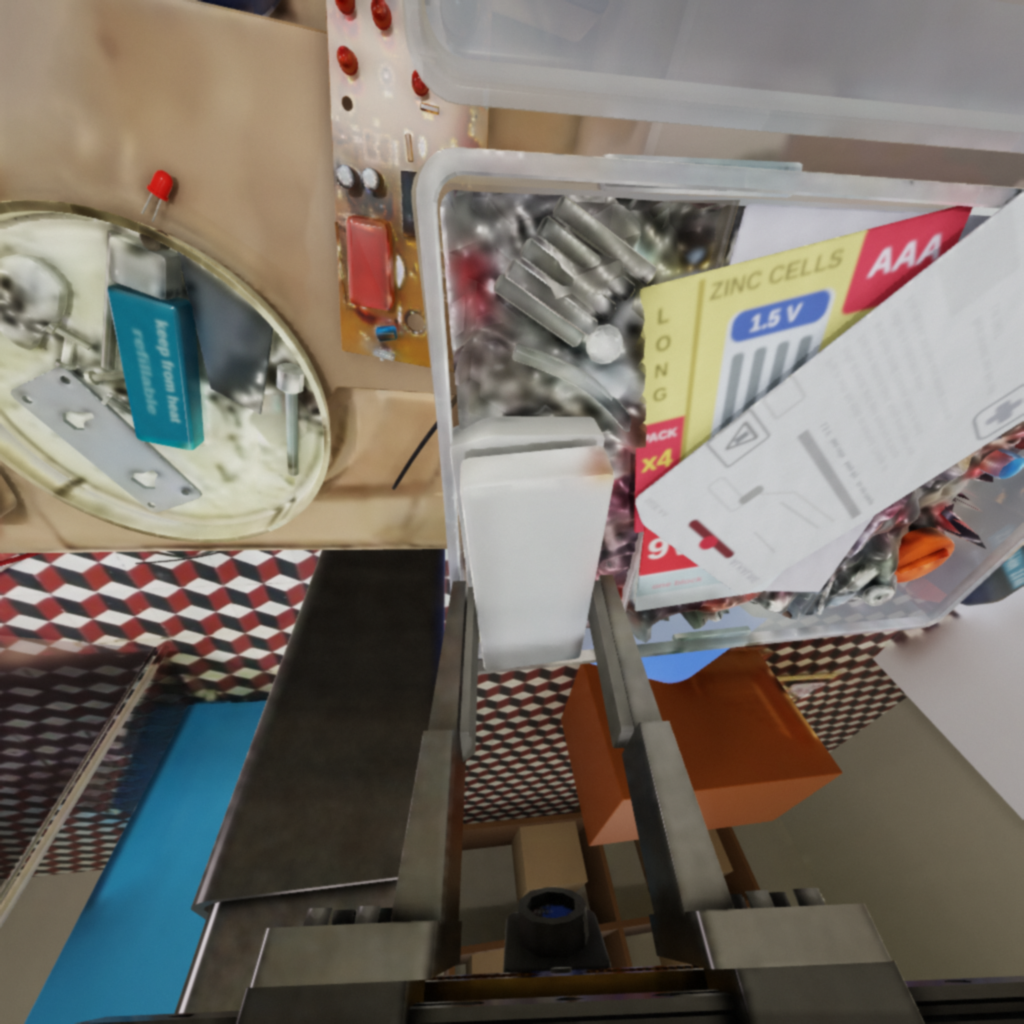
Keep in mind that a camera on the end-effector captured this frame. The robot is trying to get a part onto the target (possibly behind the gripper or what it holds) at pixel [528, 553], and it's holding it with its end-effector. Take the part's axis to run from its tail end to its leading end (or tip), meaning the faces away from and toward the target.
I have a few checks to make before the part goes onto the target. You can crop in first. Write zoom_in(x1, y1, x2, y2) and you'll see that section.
zoom_in(360, 350, 730, 720)
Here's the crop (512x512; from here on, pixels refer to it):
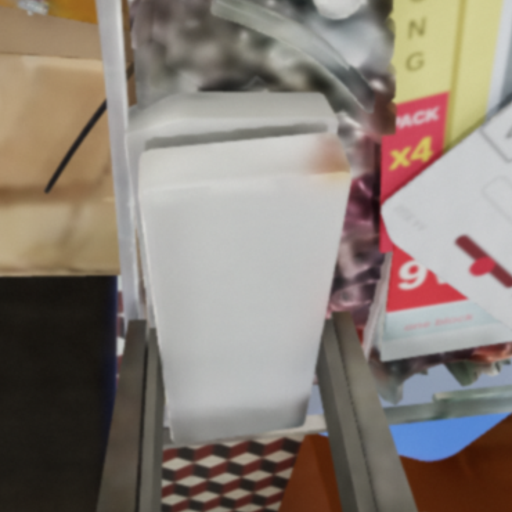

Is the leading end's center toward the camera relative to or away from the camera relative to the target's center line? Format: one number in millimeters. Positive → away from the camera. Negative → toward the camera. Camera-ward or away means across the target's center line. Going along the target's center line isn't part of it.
0

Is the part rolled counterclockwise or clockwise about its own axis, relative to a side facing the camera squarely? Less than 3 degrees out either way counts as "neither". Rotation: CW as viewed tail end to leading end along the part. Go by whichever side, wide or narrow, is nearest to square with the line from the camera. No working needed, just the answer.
Clockwise

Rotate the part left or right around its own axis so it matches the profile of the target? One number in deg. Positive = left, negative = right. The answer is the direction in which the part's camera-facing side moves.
-1

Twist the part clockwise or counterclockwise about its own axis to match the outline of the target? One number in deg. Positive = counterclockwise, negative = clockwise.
-1

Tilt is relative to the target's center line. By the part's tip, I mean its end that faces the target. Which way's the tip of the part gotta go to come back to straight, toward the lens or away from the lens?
Away

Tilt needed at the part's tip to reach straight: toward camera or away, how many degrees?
Away, 4°
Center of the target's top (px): (232, 281)
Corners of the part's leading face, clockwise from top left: (137, 149), (340, 131), (298, 392), (170, 408)
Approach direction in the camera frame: [-0.13, -0.61, 0.79]
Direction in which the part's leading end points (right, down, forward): [-0.13, -0.66, 0.74]
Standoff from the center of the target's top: 6 mm
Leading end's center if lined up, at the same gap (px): (237, 300)
